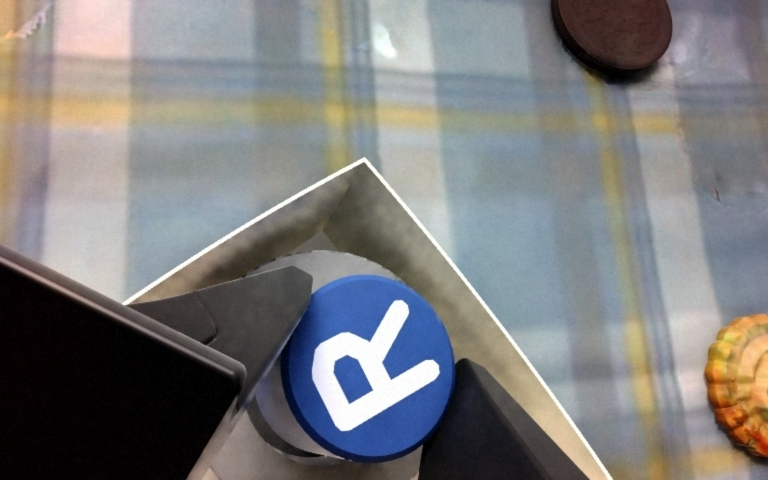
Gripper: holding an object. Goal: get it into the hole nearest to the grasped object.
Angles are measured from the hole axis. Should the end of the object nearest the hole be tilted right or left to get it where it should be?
right

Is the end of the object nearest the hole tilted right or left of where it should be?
left

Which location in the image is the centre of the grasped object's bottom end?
(326, 376)

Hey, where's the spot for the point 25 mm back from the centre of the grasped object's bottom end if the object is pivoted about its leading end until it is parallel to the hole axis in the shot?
(351, 372)

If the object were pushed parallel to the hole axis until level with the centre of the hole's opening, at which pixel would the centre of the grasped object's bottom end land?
(323, 377)

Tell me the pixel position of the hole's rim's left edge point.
(240, 378)

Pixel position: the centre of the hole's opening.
(325, 379)

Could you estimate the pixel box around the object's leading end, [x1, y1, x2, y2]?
[253, 304, 393, 453]

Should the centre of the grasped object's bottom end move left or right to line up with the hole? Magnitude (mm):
0 mm

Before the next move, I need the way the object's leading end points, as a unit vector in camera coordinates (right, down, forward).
[-0.33, 0.26, 0.91]

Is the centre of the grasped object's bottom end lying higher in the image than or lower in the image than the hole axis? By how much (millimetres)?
0 mm

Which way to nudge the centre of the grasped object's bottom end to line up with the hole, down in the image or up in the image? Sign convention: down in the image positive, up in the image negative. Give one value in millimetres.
0
